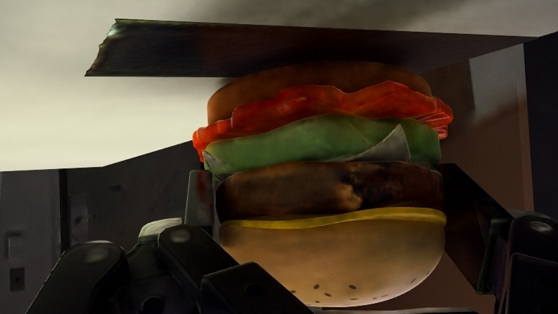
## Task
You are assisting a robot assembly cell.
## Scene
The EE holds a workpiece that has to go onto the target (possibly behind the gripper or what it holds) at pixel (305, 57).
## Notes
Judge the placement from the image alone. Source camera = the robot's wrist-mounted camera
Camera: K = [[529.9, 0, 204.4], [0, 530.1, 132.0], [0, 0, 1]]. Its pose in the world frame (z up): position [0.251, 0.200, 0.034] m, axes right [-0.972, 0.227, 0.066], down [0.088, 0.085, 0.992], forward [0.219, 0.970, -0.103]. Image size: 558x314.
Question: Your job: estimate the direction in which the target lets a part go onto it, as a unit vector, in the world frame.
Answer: [0.00, 0.00, -1.00]

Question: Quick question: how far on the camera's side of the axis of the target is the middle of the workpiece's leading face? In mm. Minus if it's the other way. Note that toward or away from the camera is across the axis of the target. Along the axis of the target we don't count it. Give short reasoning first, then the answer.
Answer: Leading end at [311, 97], target at [305, 57]
Gap along the axis ≈ 6.9 mm
Pushed straight on, it lands at [309, 76]
Its miss has a component of 19.0 px away from the camera
Scale that way ≈ 0.69 px/mm
Offset = 19.0 / 0.69 = 27.5 mm
Answer: -27.5

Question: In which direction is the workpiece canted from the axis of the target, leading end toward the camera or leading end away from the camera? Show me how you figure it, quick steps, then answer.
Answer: If it were straight, the workpiece would be seen about 81° from end-on
It's seen about 73° from end-on
Its rear end leans 81 - 73 = 8° toward the camera, so its leading end points away from the camera
Answer: Away

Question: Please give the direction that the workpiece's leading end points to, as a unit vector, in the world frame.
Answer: [0.01, 0.14, -0.99]

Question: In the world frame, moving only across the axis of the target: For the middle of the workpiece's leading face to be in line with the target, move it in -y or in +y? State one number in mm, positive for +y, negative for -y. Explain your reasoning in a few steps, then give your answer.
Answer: Move right ≈ -0.6 mm, along [-1.00, 0.02, 0.00]
Move away from the camera ≈ -27.6 mm, along [0.02, 1.00, 0.00]
y: -0.6 × 0.02 + -27.6 × 1.0 = -27.6 mm
Answer: -27.6

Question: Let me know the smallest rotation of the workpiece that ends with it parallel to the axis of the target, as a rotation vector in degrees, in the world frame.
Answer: [-8, 0, 0]
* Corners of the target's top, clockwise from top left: [114, 19], [541, 37], [408, 78], [83, 76]
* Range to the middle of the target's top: 15.0 cm
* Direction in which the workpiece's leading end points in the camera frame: [-0.04, -0.97, 0.24]
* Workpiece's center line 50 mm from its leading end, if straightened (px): [325, 254]
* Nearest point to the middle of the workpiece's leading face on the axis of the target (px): [307, 82]
